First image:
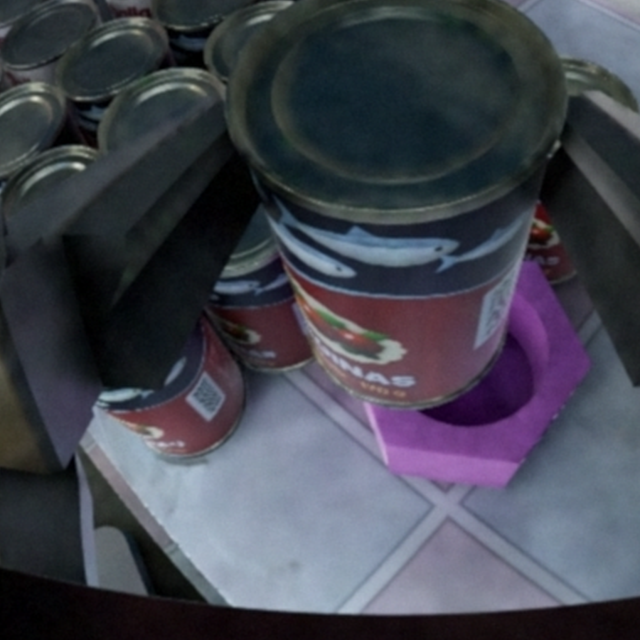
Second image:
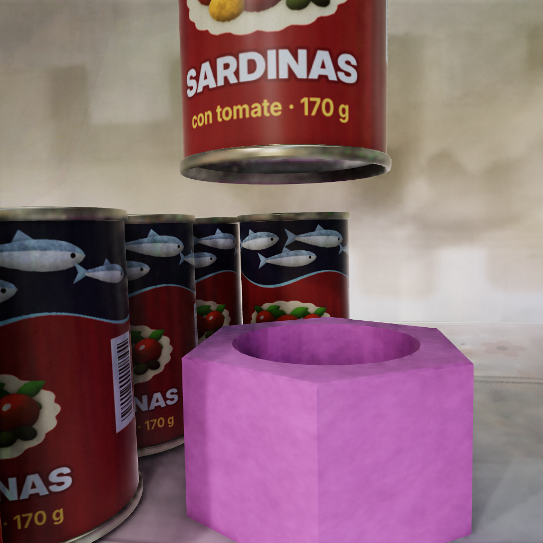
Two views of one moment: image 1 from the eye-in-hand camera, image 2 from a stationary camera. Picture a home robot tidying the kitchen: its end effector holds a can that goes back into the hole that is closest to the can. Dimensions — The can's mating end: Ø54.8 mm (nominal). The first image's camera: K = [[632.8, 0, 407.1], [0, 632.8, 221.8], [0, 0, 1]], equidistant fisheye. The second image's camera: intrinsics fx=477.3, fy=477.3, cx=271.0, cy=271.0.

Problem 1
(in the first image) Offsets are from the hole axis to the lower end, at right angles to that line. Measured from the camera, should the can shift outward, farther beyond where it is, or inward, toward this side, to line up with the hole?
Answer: Outward
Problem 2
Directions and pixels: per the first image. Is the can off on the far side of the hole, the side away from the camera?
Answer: No
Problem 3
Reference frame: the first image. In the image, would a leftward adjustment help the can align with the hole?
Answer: No
